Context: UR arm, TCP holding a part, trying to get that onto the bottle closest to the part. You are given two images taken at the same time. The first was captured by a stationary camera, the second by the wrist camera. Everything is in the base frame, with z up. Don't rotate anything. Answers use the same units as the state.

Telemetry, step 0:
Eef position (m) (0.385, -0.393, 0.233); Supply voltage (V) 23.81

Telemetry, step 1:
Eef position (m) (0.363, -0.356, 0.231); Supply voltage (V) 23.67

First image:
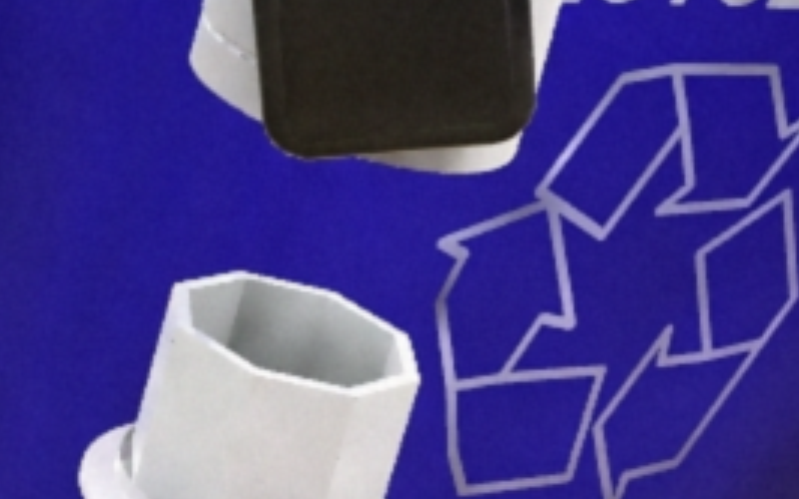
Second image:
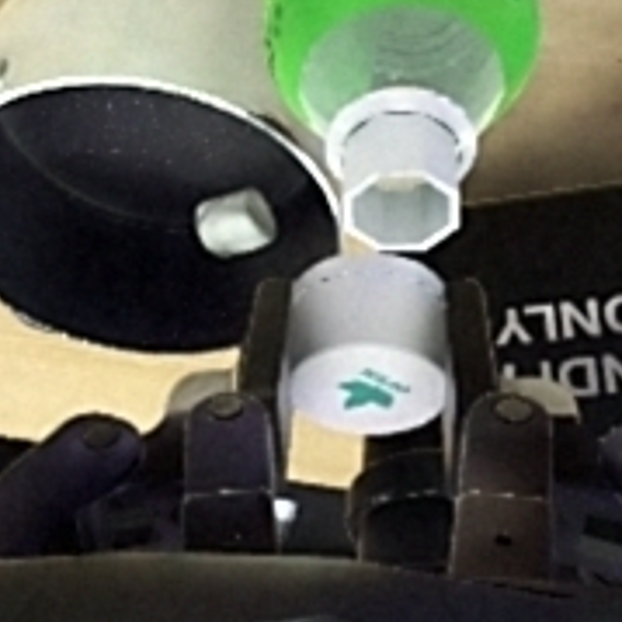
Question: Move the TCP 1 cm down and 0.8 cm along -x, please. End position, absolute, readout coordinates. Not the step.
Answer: (0.355, -0.356, 0.221)
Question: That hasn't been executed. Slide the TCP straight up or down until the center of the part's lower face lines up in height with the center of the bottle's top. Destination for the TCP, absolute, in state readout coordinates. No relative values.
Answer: (0.363, -0.356, 0.206)
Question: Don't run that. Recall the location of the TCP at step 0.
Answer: (0.385, -0.393, 0.233)
